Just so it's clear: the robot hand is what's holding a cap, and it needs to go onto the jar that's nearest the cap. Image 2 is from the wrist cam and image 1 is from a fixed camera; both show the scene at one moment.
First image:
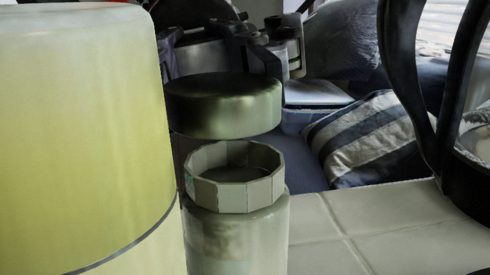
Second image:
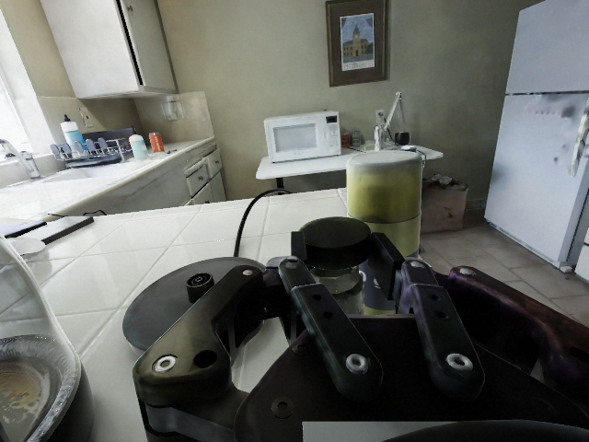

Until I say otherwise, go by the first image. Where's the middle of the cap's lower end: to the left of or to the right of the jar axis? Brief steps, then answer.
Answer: Lower end at (223, 119), jar at (234, 159)
Gap along the axis ≈ 13.3 mm
Pushed straight on, it lands at (225, 150)
Its miss has a component of 8.4 px to the left
Scale that way ≈ 2.55 px/mm
Offset = 8.4 / 2.55 = 3.3 mm
Answer: left

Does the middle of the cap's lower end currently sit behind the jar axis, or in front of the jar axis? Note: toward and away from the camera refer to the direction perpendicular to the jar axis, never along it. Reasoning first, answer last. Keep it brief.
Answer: The first image: lower end at (223, 119), jar at (234, 159)
The second image: lower end at (334, 251), jar at (330, 262)
Let g be the gap along the axis, d the offset away from the first image's camera, and s the offset to the right in the first image
s ≈ -3.3 mm
In the first image it looks 15.7 mm out along the axis: 0.89 g + 0.45 d + 0.01 s = 15.7
In the second image it looks 6.9 mm out along the axis: 0.86 g - 0.52 d + 0.02 s = 6.9
Solving: g = 13.3 mm, d = 8.6 mm
Answer: behind

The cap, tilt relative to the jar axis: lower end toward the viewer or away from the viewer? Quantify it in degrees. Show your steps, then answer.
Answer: If it were straight, the cap would be seen about 70° from end-on
It's seen about 71° from end-on
Its top leans 71 - 70 = 1° away from the viewer, so its lower end points toward the viewer
Answer: toward, 1°
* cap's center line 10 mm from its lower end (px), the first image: (222, 94)
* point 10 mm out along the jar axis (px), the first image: (233, 135)
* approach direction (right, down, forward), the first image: [0.02, 0.92, 0.40]
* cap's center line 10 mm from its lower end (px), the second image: (333, 236)
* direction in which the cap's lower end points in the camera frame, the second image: [0.12, 0.91, 0.40]
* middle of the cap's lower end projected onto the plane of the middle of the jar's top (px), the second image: (335, 269)
